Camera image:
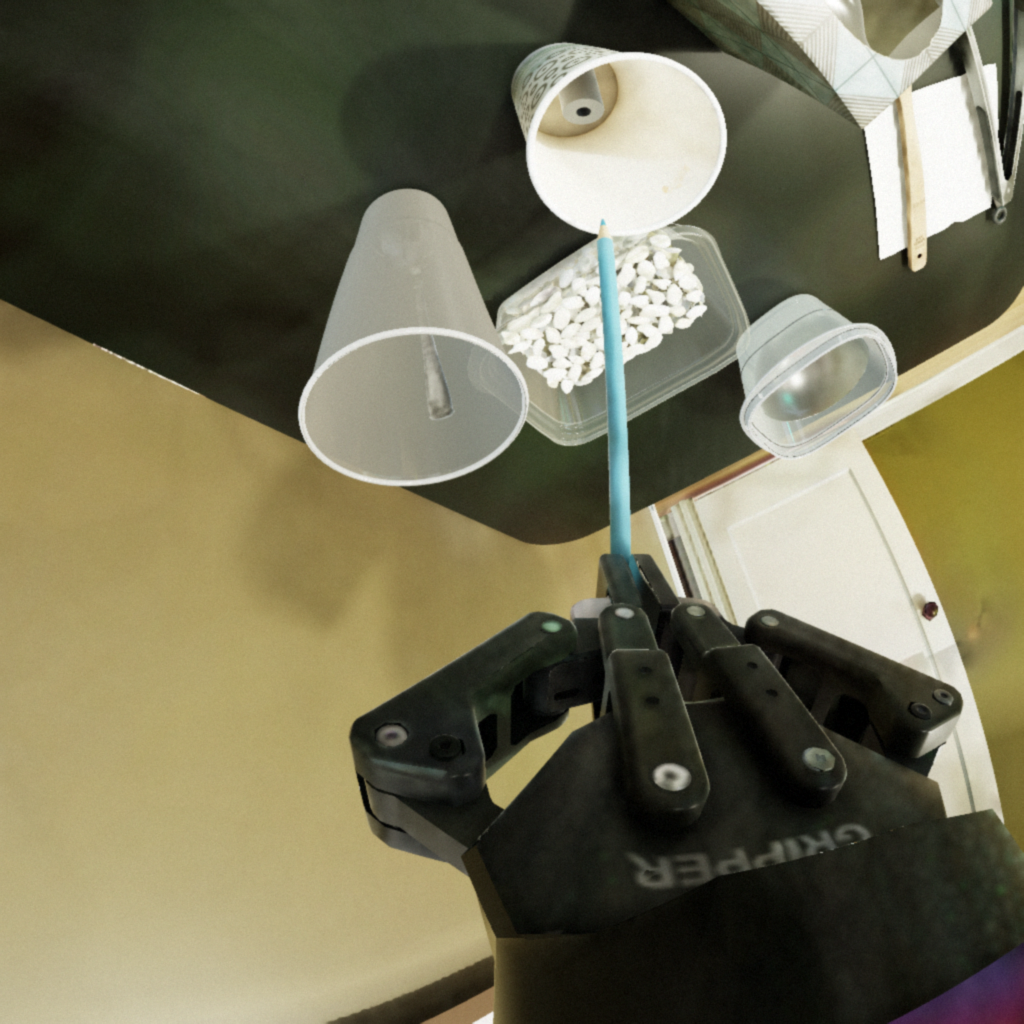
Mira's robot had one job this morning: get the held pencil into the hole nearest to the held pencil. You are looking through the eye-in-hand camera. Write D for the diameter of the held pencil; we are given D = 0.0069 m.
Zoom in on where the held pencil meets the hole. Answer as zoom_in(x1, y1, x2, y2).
zoom_in(480, 60, 730, 310)
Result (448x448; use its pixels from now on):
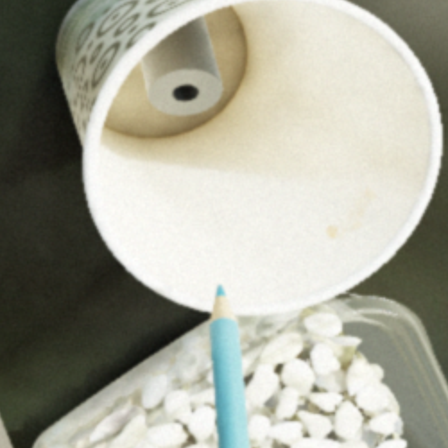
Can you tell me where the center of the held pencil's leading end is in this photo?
(219, 284)
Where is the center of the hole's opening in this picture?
(185, 93)
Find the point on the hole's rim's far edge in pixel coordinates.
(187, 101)
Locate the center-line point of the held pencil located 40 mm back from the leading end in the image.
(231, 412)
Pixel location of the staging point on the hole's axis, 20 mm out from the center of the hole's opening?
(196, 142)
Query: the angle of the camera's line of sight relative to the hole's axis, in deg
48°
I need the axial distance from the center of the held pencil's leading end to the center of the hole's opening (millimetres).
74.7 mm
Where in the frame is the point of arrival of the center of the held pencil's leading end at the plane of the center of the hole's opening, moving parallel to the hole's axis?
(176, 73)
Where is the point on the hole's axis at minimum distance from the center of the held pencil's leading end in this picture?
(228, 301)
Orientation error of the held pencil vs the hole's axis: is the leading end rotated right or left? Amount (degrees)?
right, 3°
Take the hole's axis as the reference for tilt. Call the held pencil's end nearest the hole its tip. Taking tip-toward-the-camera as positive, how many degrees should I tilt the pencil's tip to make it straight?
13 degrees
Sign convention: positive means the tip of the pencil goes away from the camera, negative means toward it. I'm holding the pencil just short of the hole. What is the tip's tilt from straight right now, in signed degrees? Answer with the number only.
13
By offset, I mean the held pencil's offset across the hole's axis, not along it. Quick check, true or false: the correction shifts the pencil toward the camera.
False
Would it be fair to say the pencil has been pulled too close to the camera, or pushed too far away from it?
pulled
